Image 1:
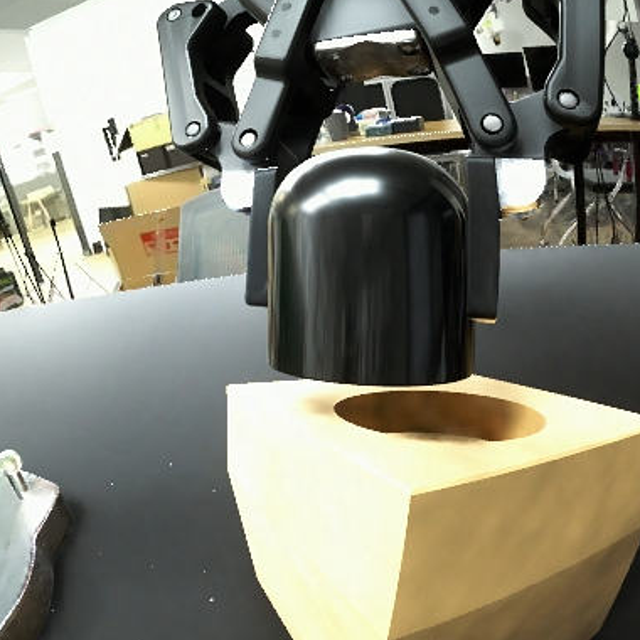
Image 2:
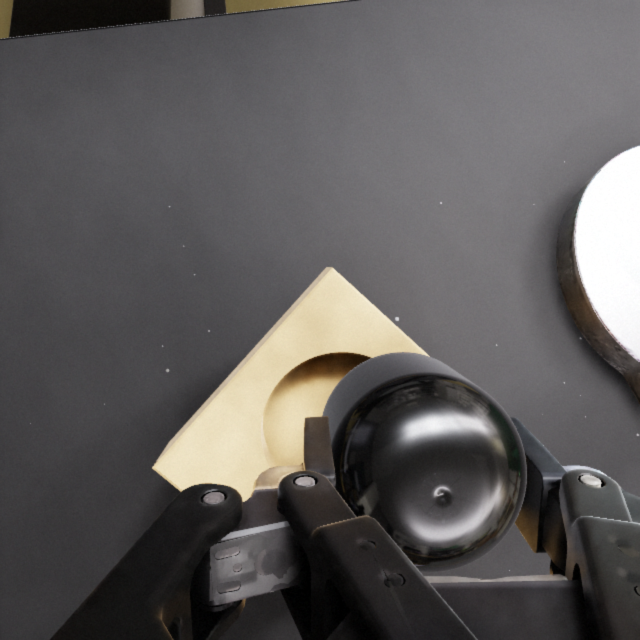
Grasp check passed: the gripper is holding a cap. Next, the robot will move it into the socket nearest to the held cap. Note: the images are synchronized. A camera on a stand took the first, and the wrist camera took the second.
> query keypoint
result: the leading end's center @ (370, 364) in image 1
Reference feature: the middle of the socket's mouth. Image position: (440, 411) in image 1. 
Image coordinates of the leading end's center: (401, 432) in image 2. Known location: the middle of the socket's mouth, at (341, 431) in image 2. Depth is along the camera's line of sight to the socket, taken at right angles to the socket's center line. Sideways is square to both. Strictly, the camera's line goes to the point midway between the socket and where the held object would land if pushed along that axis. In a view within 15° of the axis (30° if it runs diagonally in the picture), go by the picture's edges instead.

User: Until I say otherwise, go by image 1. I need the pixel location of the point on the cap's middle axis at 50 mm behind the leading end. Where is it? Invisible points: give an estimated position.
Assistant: (369, 165)

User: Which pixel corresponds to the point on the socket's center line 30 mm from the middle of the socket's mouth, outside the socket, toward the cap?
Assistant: (445, 289)

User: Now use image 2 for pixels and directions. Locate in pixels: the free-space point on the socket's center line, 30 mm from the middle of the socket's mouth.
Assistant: (351, 462)

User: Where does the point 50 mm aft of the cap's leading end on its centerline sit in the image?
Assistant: (440, 492)

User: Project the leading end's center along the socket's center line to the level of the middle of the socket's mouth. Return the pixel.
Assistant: (394, 423)

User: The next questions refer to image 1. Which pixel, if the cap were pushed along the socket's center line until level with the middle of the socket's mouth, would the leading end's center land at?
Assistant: (368, 406)

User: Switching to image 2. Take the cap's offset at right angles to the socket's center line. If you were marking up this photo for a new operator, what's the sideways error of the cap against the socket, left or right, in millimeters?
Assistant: Right, 17.9 mm

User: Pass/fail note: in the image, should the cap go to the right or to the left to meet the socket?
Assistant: To the left

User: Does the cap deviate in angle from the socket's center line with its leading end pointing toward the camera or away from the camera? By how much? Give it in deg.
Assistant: away, 2°

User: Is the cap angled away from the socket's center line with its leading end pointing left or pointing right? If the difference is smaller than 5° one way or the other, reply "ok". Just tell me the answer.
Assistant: ok

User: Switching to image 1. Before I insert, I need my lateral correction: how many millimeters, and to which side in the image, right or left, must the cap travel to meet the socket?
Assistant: 18.8 mm, right

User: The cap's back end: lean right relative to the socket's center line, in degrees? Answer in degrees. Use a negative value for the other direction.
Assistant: 1
